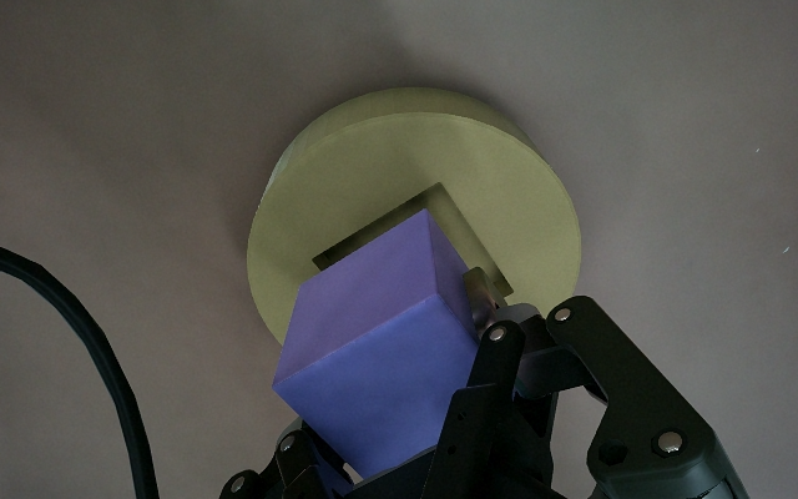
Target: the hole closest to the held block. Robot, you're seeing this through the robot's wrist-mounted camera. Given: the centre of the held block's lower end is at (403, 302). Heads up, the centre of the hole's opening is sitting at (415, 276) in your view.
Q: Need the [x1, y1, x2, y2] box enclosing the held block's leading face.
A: [298, 206, 505, 382]
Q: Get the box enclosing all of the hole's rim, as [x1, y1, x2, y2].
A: [310, 180, 514, 355]
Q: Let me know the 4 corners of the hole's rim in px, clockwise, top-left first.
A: (310, 259), (439, 180), (514, 292), (395, 355)
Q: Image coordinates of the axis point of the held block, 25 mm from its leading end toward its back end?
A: (405, 339)
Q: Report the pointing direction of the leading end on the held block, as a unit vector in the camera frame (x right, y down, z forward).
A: [-0.01, -0.46, 0.89]
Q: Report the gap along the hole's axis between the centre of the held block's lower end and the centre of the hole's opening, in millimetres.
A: 22.4
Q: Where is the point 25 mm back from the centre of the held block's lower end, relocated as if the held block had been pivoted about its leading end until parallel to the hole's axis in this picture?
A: (407, 342)
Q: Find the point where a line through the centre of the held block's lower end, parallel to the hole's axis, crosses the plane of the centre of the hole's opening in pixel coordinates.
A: (401, 272)
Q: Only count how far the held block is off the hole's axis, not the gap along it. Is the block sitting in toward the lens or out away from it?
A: in
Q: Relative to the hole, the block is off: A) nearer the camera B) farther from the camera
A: A
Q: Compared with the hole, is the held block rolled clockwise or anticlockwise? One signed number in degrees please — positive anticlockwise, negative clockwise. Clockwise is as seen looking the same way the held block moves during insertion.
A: +1
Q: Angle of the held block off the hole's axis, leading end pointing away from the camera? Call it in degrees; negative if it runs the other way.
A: +3
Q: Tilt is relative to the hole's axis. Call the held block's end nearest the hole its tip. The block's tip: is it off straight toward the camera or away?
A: Away, by 3°.
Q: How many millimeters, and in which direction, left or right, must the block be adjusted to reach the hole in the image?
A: 6.0 mm, right
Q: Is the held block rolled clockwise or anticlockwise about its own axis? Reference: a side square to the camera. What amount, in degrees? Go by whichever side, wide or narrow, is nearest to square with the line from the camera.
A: 32° anticlockwise
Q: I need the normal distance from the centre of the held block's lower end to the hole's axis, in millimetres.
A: 6.6
